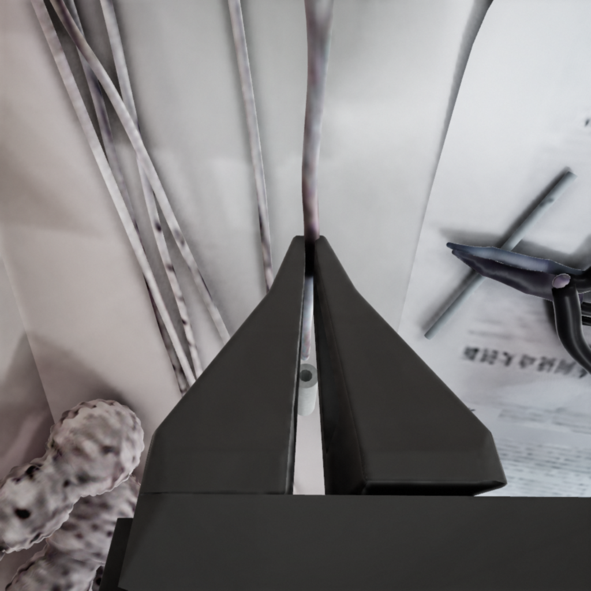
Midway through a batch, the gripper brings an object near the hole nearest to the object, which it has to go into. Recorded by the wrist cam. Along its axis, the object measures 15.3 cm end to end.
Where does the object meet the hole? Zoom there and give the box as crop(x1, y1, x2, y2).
crop(260, 310, 360, 410)
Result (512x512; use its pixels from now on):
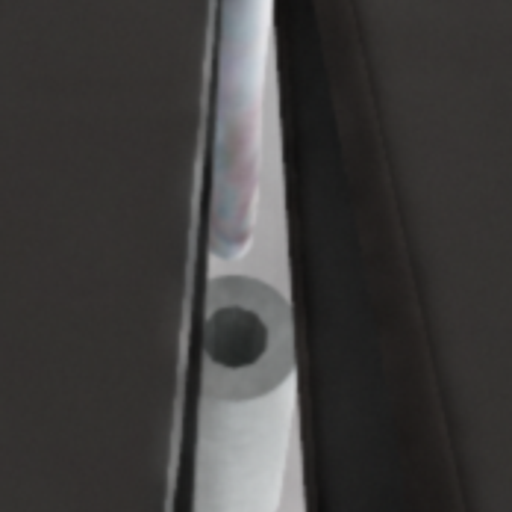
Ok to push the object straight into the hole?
No. Move the object 1.2 mm to the right and 9.1 mm toward the viewer. Then push it straight in.
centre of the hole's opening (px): (234, 336)
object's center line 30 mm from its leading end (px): (232, 79)
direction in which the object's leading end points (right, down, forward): [0.01, 0.59, 0.81]
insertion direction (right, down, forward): [0.00, 0.58, 0.81]
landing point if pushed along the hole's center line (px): (227, 248)
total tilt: 0.9°
